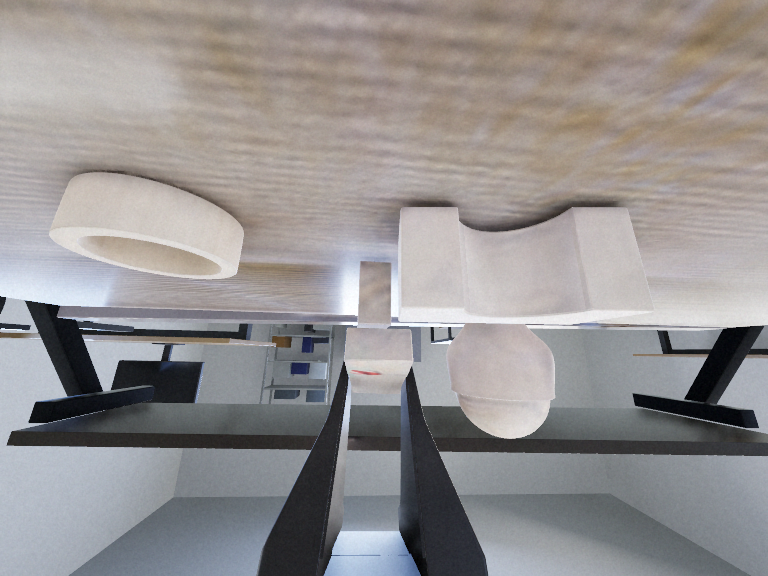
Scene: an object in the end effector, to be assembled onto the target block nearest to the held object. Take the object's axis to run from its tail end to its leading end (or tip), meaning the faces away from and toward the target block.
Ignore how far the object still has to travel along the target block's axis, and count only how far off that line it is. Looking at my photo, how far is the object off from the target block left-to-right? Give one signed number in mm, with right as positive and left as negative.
+4 mm
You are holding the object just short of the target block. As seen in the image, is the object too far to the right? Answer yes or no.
Yes
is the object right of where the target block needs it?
yes
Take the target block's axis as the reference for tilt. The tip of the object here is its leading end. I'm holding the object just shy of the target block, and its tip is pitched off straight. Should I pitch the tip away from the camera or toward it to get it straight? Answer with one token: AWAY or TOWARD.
TOWARD
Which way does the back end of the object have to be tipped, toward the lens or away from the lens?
Away from the lens
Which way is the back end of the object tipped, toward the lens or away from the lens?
Toward the lens
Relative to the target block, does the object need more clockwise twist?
Yes.
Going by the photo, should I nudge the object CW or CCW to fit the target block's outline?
Nudge it 4° CW.
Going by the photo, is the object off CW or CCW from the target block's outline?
It's off 4° CCW.
